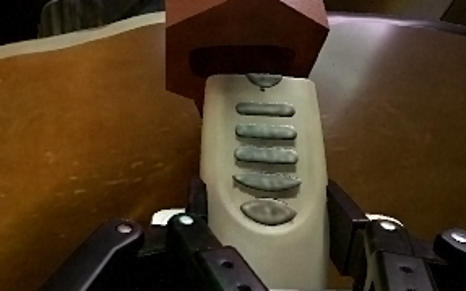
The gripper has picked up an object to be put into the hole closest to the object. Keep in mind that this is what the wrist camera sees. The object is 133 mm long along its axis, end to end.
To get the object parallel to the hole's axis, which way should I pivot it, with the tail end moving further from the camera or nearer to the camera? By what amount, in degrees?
nearer, 4°

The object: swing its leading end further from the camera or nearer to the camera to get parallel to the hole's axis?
further

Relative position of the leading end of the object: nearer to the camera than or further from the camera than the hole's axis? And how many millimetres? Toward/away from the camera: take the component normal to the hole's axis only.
nearer, 4.4 mm

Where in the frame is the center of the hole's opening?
x=240, y=63

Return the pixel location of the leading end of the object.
x=258, y=86

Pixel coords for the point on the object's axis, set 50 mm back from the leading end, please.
x=261, y=189

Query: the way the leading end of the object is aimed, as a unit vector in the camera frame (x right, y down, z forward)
[0.04, -0.92, 0.39]

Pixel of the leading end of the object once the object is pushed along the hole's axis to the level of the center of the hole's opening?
x=253, y=54

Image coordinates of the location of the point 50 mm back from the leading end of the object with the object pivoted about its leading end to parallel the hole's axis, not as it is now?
x=271, y=185

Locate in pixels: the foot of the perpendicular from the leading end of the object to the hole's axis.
x=244, y=94
